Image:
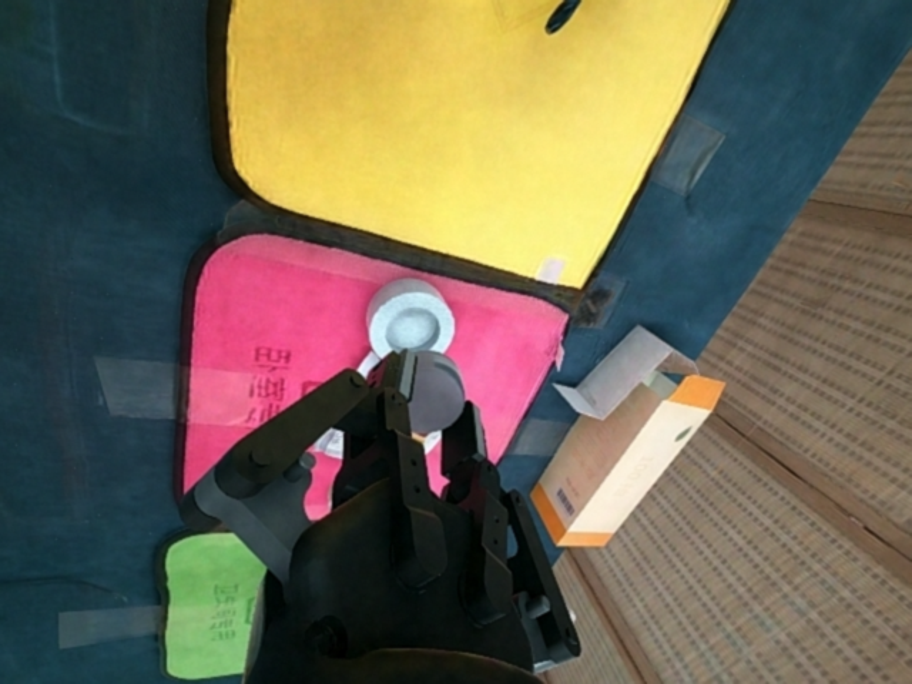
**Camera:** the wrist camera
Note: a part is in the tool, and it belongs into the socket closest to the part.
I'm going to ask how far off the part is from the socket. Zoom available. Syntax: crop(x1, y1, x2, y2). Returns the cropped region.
crop(280, 220, 500, 440)
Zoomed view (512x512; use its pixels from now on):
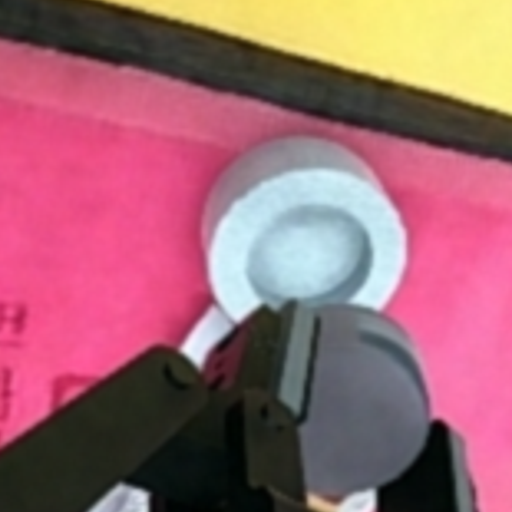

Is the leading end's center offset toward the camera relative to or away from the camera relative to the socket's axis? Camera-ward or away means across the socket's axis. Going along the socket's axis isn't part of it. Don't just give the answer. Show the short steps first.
Leading end at (339, 377), socket at (310, 262)
Gap along the axis ≈ 77.2 mm
Pushed straight in, it lands at (287, 231)
Its miss has a component of 36.8 px toward the camera
Scale that way ≈ 2.81 px/mm
Offset = 36.8 / 2.81 = 13.1 mm
Answer: Toward

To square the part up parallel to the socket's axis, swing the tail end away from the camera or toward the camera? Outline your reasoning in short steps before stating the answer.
Leading end at (339, 377)
20 mm back along its center line: (342, 425)
If it were straight, that would be at (358, 431)
The difference has a component of 10.6 px toward the camera
At about 3.52 px/mm, that's 10.6 / 3.52 = 3.0 mm
Its tail end leans asin(3.0 / 20) = 9° that way, so its leading end points away from the camera
Answer: Away

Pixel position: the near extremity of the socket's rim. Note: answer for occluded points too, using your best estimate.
(290, 207)

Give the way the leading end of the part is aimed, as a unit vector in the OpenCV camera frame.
[-0.11, -0.41, 0.91]

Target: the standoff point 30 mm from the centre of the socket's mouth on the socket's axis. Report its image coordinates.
(329, 311)

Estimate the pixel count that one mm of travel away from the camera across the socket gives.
2.7

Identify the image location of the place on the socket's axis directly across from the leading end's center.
(368, 412)
